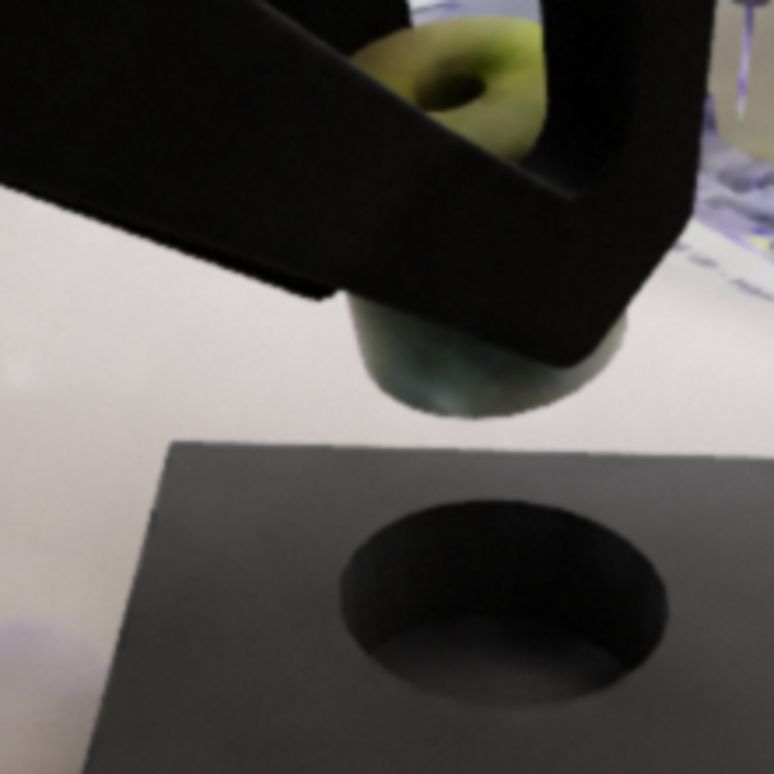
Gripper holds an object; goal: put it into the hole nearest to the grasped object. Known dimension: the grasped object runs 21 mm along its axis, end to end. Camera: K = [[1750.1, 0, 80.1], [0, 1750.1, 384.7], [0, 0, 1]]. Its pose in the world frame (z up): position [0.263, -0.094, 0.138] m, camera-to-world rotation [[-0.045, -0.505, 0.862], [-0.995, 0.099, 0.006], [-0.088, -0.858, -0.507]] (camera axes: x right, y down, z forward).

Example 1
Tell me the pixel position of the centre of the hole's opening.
[500, 594]

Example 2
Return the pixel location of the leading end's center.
[490, 328]

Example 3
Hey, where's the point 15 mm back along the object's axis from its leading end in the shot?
[462, 158]

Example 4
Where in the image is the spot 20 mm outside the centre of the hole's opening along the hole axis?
[509, 377]

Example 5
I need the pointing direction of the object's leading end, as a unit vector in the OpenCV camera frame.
[0.27, 0.76, 0.59]

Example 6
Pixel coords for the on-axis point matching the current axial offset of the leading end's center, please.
[511, 341]

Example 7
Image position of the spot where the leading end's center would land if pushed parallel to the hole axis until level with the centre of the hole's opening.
[482, 579]

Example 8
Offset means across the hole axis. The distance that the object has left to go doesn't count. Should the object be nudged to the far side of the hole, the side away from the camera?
No

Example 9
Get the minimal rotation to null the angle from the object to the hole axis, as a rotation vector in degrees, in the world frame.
[11, 7, 0]

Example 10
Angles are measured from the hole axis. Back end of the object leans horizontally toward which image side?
Left

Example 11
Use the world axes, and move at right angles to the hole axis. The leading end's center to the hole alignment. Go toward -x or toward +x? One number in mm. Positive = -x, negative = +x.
+2

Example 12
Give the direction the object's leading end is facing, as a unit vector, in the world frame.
[0.12, -0.19, -0.98]

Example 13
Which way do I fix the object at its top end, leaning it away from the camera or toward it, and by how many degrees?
Away from the camera, 9°

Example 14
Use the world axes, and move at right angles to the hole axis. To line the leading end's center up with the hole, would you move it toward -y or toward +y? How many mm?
1 mm -y
